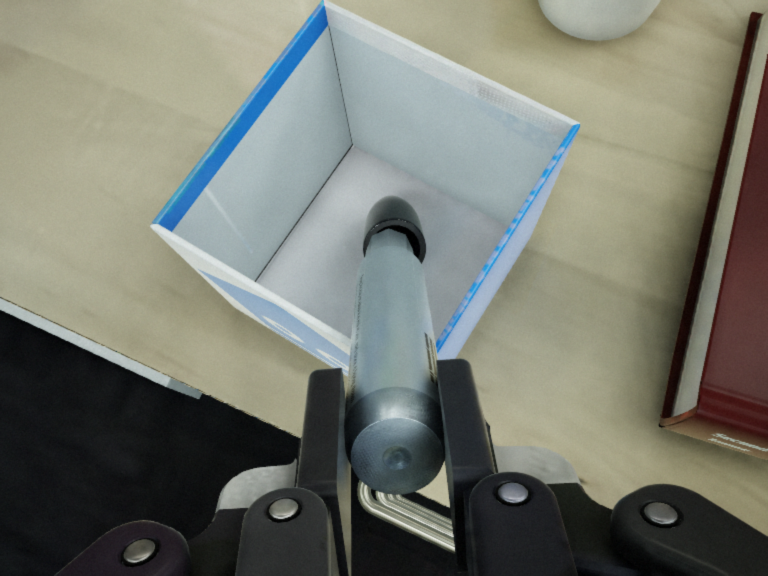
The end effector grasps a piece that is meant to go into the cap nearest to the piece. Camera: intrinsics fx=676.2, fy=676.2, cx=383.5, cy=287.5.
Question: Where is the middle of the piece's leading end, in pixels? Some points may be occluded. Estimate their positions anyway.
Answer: (389, 251)

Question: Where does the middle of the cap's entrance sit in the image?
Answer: (394, 249)

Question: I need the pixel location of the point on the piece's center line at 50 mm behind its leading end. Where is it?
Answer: (390, 310)

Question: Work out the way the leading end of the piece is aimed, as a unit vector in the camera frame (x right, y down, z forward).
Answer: [0.00, -0.38, 0.92]

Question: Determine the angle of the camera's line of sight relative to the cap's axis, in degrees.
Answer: 18°

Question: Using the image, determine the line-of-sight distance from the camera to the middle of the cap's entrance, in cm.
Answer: 23.6 cm

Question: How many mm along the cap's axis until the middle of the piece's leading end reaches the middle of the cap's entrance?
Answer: 0.6 mm

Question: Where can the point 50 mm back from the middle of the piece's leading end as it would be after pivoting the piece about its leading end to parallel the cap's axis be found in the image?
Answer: (392, 307)

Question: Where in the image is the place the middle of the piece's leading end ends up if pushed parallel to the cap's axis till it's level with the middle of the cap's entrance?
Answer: (389, 250)

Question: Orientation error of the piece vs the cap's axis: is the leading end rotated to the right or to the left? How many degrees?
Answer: right, 1°

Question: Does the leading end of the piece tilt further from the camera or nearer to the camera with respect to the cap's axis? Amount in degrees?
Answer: nearer, 1°

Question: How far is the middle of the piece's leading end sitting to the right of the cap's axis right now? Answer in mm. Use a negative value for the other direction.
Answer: -1.9

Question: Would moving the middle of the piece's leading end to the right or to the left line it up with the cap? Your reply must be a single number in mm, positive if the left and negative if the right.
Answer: -1.9
